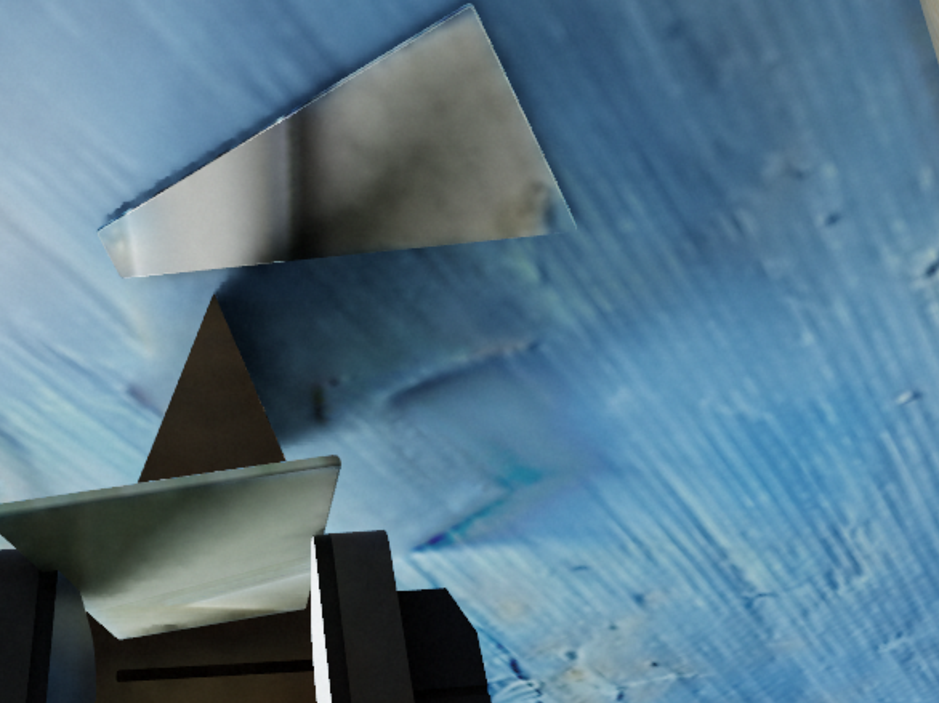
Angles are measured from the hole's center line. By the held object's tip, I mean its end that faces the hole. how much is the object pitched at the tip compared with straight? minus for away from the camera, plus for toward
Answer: -26°
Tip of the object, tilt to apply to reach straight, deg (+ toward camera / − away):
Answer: 26°
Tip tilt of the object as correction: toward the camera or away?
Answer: As correction, the tip should be tilted 26° toward the camera.
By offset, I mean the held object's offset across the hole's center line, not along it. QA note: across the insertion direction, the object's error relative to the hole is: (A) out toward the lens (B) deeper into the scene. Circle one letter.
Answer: B
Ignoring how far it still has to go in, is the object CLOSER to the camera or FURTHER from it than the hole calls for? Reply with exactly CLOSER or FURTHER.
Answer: FURTHER
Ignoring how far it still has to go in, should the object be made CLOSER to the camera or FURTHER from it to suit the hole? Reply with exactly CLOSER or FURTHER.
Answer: CLOSER
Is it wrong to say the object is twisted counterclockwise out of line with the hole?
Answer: No
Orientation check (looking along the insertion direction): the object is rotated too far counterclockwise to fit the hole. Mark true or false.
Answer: True
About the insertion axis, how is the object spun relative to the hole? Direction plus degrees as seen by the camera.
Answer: CCW 7°
